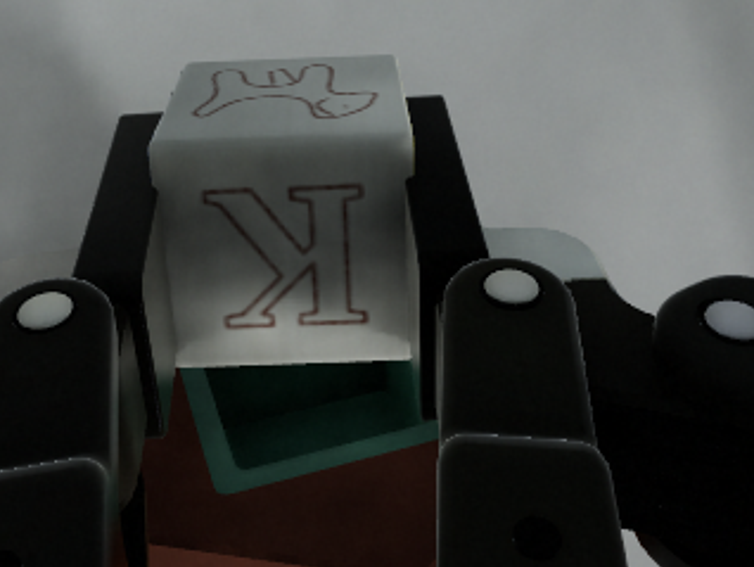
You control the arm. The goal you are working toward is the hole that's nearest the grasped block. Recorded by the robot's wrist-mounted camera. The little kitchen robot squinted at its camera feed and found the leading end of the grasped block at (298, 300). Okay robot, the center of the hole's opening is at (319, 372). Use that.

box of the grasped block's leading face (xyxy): [170, 242, 418, 372]
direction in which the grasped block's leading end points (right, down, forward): [0.04, 0.95, 0.32]
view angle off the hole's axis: 54°
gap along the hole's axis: 1.37 cm
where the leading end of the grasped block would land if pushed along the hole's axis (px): (303, 385)
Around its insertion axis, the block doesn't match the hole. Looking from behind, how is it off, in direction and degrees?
Clockwise by 18°
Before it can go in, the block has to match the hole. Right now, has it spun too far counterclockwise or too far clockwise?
clockwise
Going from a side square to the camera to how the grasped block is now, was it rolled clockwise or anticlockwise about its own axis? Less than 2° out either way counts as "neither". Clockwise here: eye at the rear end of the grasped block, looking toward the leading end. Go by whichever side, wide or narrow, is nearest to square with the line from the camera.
clockwise
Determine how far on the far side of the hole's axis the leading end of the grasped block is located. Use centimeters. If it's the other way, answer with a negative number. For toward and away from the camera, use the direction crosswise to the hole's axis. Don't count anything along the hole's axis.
-0.26
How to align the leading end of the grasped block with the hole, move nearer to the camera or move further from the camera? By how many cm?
further, 0.26 cm
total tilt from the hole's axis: 1°
